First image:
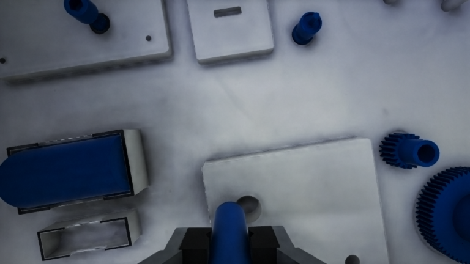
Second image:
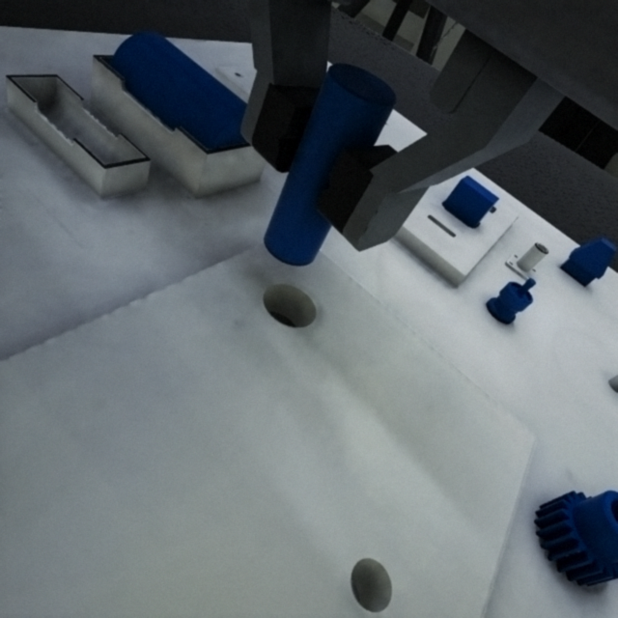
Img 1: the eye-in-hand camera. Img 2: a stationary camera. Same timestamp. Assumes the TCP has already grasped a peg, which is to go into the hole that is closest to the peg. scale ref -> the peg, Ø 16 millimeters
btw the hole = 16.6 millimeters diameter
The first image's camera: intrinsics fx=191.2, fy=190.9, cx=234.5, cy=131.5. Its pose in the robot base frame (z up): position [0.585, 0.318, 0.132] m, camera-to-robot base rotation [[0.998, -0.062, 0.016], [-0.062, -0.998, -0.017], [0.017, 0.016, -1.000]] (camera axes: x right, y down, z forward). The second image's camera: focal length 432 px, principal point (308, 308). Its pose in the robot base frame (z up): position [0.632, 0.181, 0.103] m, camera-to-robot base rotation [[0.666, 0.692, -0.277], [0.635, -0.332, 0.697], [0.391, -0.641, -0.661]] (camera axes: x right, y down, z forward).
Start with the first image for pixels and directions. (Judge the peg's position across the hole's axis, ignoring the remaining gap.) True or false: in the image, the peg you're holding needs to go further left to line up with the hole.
False
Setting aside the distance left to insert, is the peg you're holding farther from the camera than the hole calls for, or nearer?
Nearer
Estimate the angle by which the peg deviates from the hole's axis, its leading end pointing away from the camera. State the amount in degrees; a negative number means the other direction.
-4
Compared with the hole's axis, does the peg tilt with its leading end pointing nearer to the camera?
Yes
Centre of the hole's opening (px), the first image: (247, 209)
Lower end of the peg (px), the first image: (229, 215)
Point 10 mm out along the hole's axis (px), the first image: (249, 217)
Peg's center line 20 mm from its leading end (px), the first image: (229, 239)
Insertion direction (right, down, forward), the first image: [-0.02, -0.02, 1.00]
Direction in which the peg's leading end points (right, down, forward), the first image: [-0.03, -0.08, 1.00]
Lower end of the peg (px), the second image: (289, 247)
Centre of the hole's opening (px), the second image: (290, 304)
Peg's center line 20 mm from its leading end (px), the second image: (314, 191)
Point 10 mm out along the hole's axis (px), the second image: (303, 281)
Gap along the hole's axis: 13.0 mm
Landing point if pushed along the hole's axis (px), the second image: (274, 277)
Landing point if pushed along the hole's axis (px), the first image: (230, 205)
